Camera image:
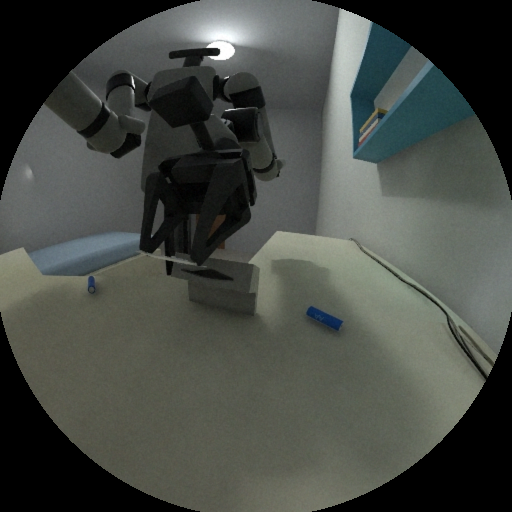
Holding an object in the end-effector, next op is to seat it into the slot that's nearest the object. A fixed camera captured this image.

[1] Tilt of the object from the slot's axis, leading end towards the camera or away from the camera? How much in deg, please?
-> 0°
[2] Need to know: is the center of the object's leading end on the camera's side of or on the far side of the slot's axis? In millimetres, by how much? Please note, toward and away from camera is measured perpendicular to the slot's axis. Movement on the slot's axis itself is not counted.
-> 11.9 mm to the far side
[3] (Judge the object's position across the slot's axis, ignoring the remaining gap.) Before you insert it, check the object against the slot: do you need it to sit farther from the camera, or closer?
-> Closer
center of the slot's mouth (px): [205, 272]
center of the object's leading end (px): [182, 261]
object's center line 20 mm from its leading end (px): [169, 258]
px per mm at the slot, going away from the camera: 0.8
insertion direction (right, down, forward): [0.18, 0.18, 0.97]
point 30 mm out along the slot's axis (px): [191, 269]
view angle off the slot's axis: 27°
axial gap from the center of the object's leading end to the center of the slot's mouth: 29.2 mm
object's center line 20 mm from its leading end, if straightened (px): [169, 258]
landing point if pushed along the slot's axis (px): [197, 266]
